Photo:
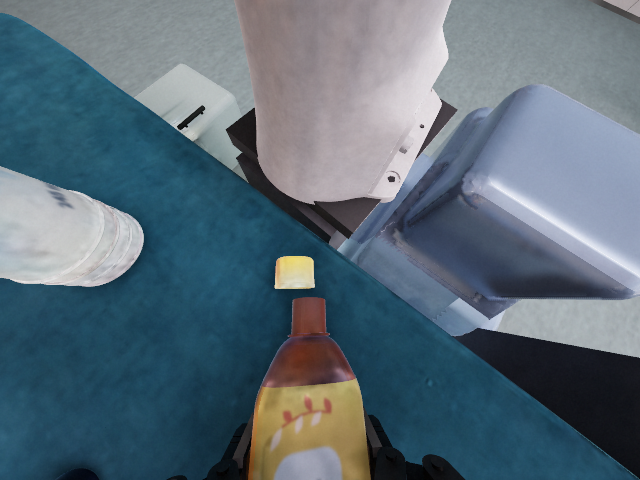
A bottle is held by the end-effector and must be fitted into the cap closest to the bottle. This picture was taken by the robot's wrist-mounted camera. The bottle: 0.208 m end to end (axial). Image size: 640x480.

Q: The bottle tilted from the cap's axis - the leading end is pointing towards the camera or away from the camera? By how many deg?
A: 11 degrees away
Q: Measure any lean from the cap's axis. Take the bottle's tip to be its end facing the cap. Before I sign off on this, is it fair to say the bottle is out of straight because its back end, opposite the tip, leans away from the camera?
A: No
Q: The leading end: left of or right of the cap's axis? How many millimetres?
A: 10.8 mm right
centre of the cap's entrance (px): (294, 288)
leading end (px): (308, 300)
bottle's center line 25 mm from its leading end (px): (309, 336)
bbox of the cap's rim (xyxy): [278, 287, 311, 288]
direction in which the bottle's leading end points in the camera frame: [-0.04, -0.89, 0.45]
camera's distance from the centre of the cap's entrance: 16.3 cm
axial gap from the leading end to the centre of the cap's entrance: 9.4 mm
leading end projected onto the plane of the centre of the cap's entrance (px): (308, 287)
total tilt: 11 degrees
